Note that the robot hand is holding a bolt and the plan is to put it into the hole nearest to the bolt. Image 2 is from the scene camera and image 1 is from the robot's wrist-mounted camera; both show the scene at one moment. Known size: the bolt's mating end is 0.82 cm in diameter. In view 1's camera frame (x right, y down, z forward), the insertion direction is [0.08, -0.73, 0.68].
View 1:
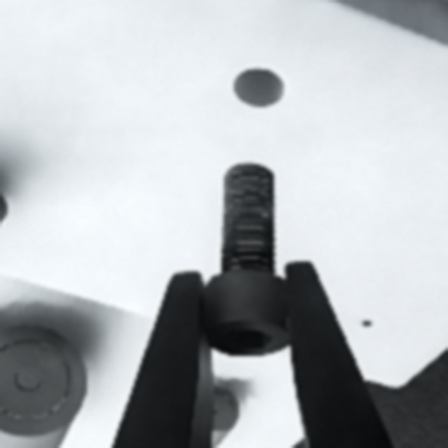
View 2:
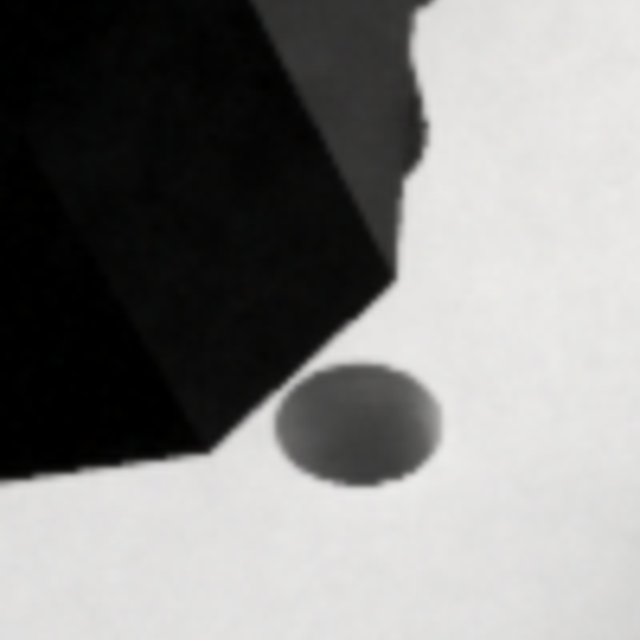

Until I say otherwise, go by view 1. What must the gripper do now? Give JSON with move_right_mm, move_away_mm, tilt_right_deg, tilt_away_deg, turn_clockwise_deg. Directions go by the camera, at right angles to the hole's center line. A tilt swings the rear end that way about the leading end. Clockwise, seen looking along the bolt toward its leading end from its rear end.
{"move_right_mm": -0.1, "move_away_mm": 0.1, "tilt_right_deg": -5, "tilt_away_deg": -7, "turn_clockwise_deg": 0}
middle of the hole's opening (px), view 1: (259, 88)
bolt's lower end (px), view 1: (249, 175)
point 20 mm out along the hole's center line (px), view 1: (249, 171)
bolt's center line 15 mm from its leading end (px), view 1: (248, 257)
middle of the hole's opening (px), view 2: (359, 423)
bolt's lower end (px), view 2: (351, 149)
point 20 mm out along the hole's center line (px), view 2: (351, 161)
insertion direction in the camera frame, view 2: [-0.09, 0.64, 0.76]
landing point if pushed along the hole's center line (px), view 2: (360, 424)
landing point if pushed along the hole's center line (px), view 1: (259, 88)
